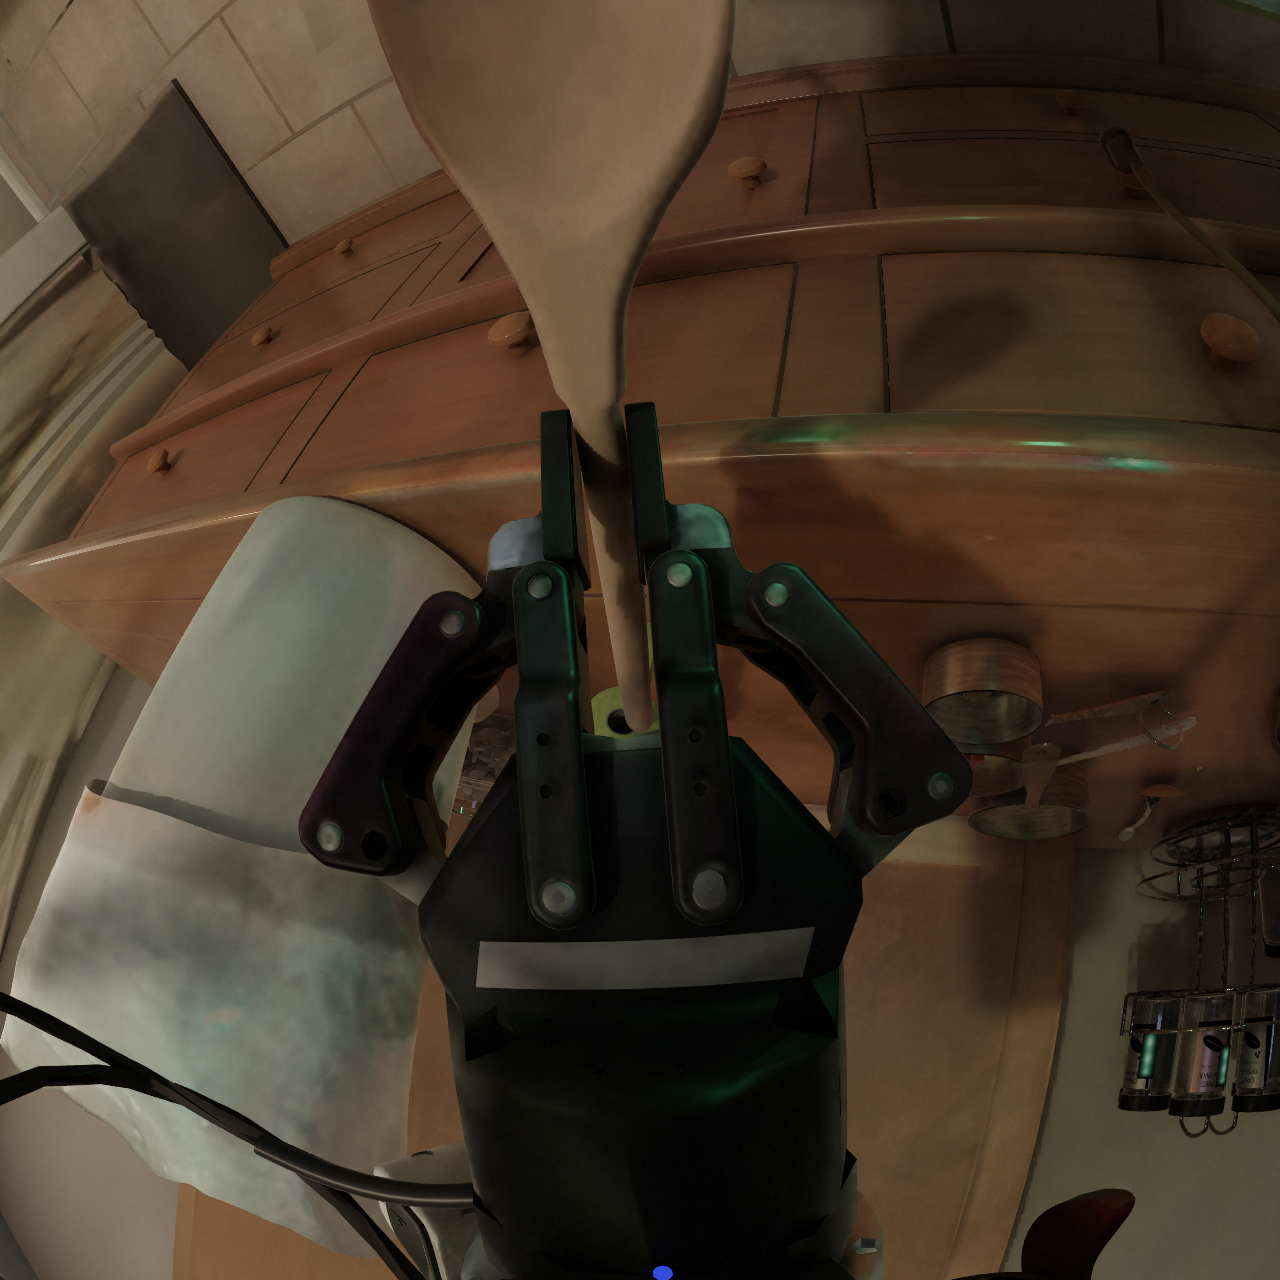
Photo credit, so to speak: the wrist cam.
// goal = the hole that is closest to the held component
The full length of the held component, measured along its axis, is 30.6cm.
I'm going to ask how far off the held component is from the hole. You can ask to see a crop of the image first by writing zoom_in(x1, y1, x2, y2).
zoom_in(580, 680, 700, 800)
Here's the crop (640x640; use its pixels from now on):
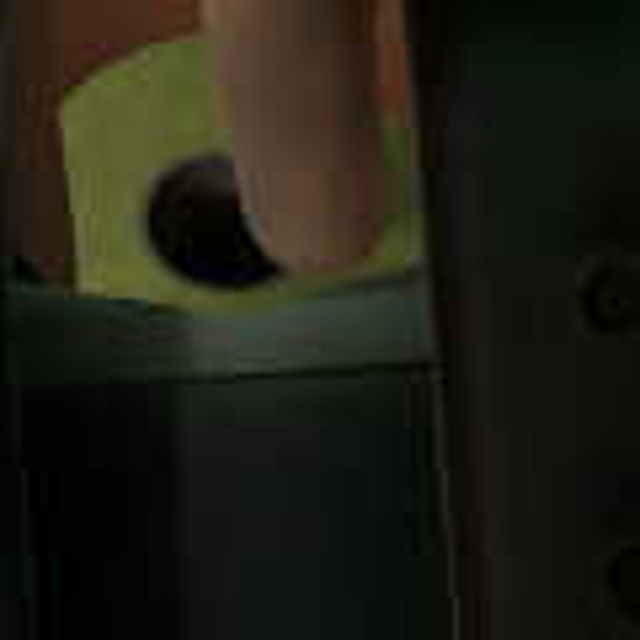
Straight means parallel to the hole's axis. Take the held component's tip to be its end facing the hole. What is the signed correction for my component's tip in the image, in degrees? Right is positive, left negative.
-4°
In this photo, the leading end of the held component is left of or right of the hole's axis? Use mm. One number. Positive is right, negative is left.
+8.3
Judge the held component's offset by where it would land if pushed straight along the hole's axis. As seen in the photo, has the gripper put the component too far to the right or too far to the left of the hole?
It has put it too far to the right.
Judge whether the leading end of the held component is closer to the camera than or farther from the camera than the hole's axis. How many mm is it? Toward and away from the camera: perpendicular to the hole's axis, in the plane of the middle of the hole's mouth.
4.1 mm closer
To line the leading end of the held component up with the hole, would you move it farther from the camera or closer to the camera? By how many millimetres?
4.1 mm farther
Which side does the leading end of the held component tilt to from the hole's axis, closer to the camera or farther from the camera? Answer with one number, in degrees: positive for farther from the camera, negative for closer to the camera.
0
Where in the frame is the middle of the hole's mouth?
(223, 222)
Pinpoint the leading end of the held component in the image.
(319, 223)
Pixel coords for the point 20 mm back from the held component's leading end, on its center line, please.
(304, 136)
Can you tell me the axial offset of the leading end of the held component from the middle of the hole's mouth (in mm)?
10.4
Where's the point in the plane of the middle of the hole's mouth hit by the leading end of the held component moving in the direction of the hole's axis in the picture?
(318, 265)
